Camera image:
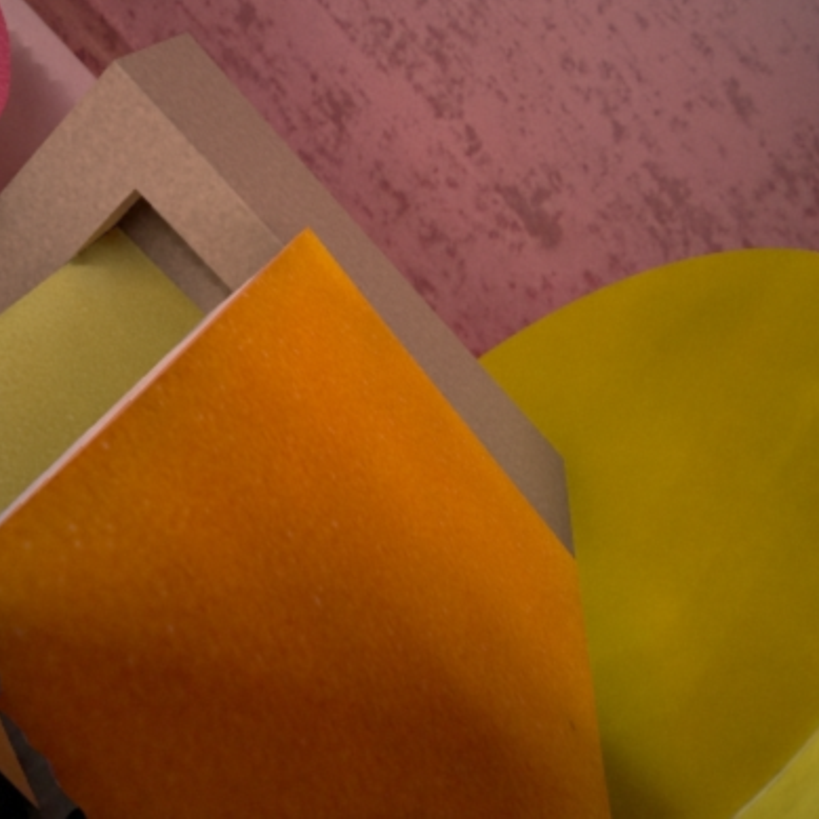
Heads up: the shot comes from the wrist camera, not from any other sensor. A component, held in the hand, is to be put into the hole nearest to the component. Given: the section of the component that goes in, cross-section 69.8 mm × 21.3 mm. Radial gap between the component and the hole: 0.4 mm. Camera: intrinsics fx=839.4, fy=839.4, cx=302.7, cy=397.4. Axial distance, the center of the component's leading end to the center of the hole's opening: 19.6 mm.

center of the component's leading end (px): [397, 435]
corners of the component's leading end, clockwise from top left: [211, 308], [308, 227], [579, 559], [473, 615]
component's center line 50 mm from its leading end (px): [341, 630]
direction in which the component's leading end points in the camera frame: [0.22, -0.39, 0.90]
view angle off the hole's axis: 32°
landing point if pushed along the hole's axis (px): [407, 379]
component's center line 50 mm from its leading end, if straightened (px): [352, 670]
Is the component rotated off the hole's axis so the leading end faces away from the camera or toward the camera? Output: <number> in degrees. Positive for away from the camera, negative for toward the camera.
+6
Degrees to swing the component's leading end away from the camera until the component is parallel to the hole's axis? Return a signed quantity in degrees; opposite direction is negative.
-6
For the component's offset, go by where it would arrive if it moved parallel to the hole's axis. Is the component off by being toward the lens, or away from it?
Toward the lens, 11.0 mm.
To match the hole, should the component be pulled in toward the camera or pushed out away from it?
Pushed out
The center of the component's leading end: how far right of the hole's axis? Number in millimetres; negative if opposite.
+31.0
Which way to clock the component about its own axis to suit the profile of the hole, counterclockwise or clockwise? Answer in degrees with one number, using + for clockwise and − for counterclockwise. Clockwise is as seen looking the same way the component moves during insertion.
-1
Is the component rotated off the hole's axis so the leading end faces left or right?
right
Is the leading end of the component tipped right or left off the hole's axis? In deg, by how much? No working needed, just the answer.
right, 4°
